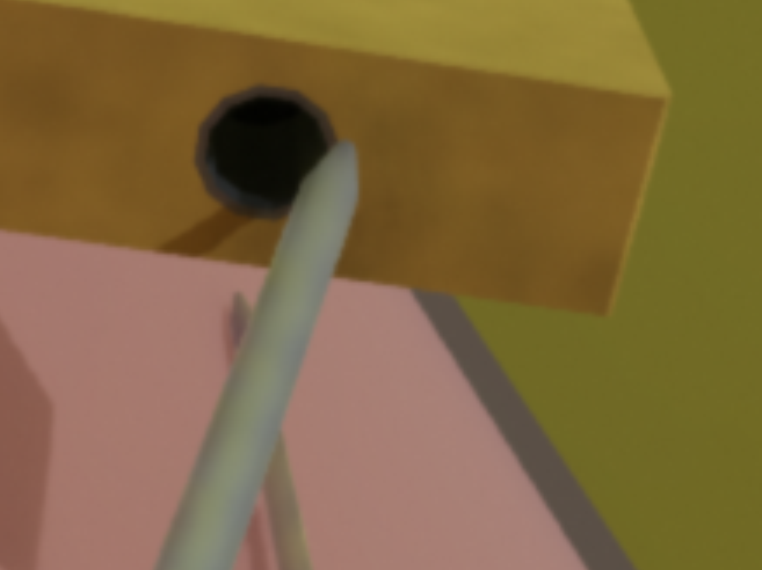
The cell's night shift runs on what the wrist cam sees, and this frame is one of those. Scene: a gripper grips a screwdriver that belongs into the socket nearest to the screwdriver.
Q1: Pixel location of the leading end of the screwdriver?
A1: (345, 149)
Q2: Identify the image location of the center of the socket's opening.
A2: (266, 153)
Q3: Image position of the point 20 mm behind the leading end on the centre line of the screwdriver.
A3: (297, 281)
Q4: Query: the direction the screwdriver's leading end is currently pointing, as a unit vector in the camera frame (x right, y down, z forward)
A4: [0.17, -0.57, 0.81]
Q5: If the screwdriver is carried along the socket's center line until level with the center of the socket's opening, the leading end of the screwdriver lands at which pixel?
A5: (343, 137)
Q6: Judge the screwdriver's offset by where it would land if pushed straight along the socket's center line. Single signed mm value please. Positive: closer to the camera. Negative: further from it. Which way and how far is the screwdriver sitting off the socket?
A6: 0.7
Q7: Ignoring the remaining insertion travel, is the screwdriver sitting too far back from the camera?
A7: No.
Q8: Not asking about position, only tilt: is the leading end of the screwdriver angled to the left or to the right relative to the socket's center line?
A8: Right
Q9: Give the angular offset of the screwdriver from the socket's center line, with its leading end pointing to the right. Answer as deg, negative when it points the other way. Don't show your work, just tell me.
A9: 12.4
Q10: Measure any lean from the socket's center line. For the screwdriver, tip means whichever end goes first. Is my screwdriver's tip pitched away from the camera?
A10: No.
